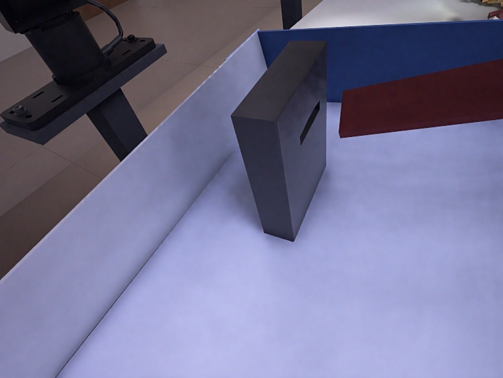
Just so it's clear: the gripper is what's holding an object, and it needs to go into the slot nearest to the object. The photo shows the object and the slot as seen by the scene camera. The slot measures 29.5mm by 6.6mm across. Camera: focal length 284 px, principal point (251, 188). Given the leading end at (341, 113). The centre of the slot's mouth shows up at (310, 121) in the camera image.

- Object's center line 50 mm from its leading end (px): (473, 91)
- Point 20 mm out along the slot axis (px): (353, 126)
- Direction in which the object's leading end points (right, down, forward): [-0.88, 0.04, 0.48]
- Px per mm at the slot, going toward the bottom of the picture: 2.2
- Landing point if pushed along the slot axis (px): (315, 110)

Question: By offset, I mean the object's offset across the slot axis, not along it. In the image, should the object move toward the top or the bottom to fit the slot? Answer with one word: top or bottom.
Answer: bottom

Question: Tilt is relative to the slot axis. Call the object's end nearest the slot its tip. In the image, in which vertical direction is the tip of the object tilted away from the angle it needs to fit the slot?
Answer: Down

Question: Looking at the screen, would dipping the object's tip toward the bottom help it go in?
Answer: No

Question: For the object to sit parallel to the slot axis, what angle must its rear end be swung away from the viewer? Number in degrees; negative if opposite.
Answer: 0

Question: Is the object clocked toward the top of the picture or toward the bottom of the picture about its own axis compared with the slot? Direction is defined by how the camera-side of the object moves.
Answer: Down

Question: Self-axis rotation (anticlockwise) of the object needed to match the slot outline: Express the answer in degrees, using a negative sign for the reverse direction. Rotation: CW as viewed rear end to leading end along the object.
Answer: -10

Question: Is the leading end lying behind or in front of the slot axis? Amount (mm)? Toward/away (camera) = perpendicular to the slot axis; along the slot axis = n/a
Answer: Behind, 5.0 mm

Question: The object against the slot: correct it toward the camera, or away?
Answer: toward the camera
